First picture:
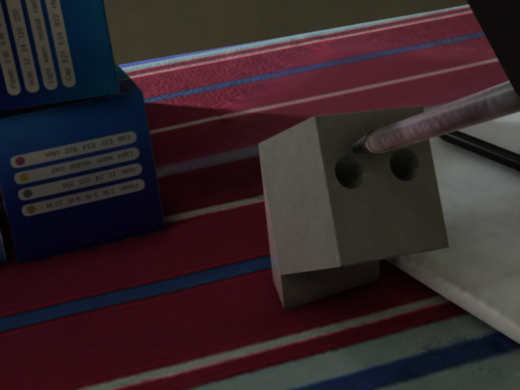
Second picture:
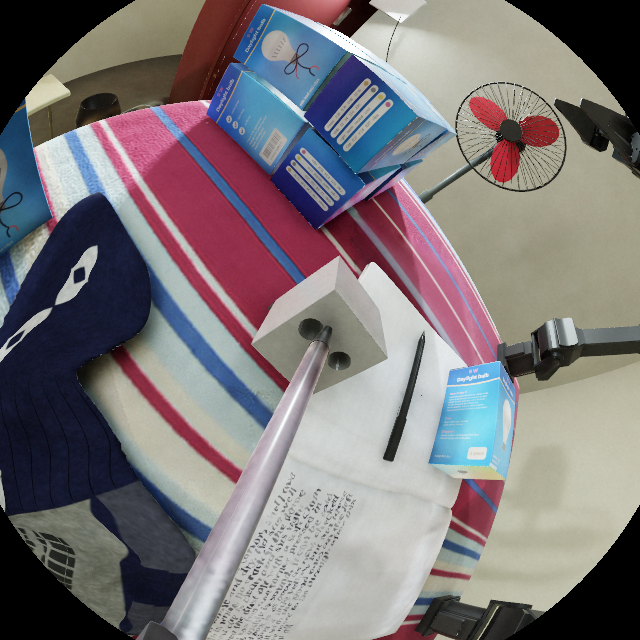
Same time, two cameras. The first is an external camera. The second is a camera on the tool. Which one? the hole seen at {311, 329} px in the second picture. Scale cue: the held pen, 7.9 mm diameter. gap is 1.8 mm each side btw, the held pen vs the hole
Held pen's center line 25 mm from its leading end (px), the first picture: (386, 139)
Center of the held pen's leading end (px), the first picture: (356, 149)
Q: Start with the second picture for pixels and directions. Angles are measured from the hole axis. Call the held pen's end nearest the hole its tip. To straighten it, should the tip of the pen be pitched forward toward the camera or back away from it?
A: The tip should be pitched forward toward the camera.
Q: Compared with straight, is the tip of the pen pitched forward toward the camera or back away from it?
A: The tip is pitched back away from the camera.
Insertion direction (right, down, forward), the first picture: [-0.38, 0.14, 0.91]
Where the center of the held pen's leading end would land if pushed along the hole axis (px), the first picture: (355, 149)
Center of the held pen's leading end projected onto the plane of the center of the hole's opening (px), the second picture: (328, 327)
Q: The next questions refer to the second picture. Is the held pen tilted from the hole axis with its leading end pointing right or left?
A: Right
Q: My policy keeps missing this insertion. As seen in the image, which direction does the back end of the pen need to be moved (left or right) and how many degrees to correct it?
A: Right, 8 degrees
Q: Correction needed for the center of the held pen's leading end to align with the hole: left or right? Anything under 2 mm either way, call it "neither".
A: Left
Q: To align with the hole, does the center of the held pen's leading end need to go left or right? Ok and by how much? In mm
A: 7.1 mm left
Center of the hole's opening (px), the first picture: (350, 171)
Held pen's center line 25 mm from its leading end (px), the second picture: (313, 361)
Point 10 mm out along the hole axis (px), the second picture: (307, 343)
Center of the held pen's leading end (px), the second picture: (328, 328)
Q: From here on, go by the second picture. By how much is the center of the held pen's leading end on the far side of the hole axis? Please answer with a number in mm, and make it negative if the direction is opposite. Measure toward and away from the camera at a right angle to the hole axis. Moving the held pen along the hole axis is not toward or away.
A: -3.0
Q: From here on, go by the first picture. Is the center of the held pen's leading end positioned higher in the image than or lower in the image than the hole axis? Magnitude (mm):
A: 6.3 mm higher
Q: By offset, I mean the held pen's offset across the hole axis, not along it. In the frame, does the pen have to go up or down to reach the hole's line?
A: It has to go down in the frame.
